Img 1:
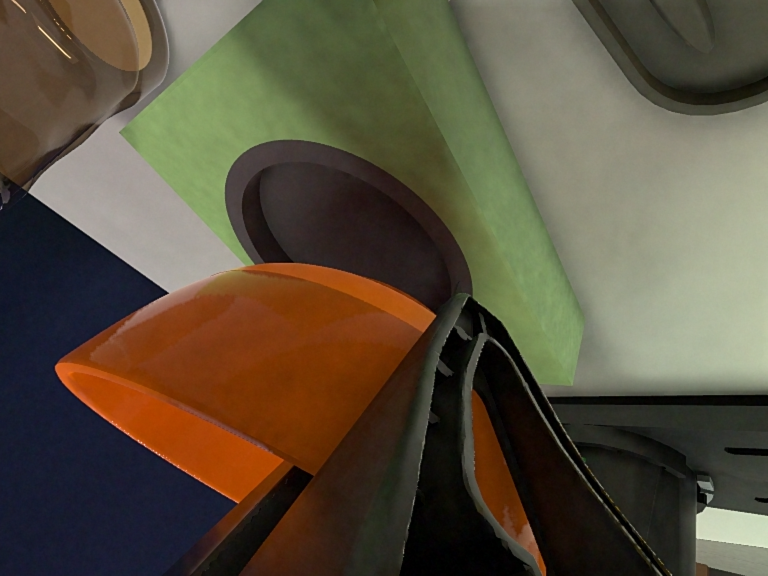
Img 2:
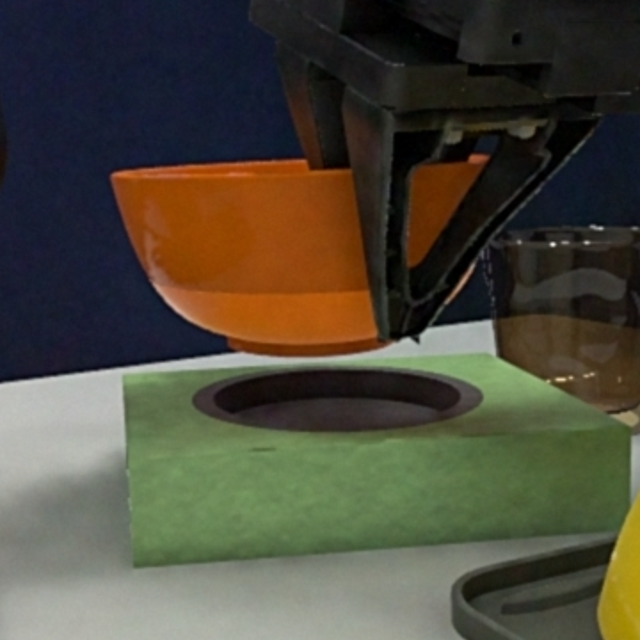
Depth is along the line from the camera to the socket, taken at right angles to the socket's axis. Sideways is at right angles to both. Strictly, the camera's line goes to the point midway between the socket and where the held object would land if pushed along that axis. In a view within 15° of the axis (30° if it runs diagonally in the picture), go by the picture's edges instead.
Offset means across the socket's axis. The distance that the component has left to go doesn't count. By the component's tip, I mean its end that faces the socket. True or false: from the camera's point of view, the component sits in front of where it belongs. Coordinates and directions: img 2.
True

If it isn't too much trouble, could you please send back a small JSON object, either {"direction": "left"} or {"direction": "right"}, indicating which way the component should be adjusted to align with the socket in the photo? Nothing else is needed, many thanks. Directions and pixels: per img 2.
{"direction": "right"}

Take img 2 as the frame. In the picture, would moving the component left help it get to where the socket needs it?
No
